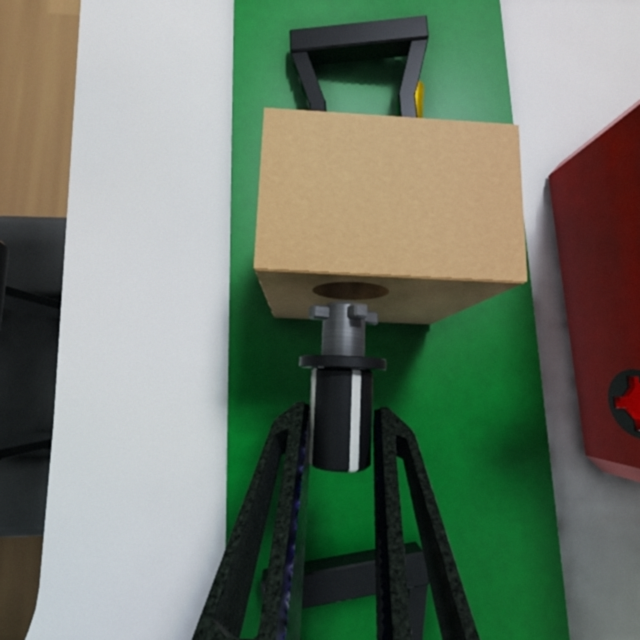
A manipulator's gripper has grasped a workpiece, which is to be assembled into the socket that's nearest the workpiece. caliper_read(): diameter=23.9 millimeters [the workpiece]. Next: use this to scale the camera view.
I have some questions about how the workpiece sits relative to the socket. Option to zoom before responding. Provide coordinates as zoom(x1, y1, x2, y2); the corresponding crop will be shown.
zoom(200, 220, 500, 520)
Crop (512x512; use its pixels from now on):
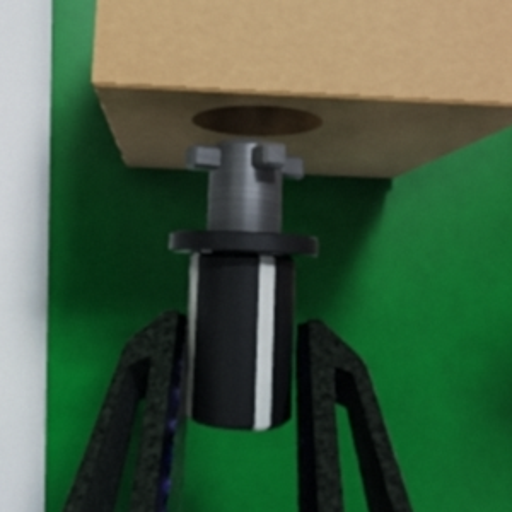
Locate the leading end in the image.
(246, 144)
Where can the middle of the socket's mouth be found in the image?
(256, 122)
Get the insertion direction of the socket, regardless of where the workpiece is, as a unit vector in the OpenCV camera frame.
[0.04, -0.99, 0.16]
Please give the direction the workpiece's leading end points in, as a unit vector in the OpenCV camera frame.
[0.04, -0.99, 0.15]
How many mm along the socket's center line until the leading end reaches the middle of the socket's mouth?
7.1 mm
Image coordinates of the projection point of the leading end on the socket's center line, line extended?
(256, 159)
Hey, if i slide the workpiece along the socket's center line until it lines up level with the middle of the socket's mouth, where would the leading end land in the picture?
(247, 103)
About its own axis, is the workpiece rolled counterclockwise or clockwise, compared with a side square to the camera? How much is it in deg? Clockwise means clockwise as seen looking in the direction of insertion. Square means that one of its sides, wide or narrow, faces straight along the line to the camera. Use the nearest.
counterclockwise, 19°
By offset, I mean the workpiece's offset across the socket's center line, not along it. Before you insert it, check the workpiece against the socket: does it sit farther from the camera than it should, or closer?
Closer
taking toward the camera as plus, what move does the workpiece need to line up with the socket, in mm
-13.3 mm
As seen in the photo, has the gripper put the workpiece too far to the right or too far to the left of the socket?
It has put it too far to the left.
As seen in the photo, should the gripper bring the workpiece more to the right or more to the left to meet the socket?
It should bring it more to the right.
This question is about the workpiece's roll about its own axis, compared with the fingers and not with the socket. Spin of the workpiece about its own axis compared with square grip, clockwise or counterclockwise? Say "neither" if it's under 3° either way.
counterclockwise
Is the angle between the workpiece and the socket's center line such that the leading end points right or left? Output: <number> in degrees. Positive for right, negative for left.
0
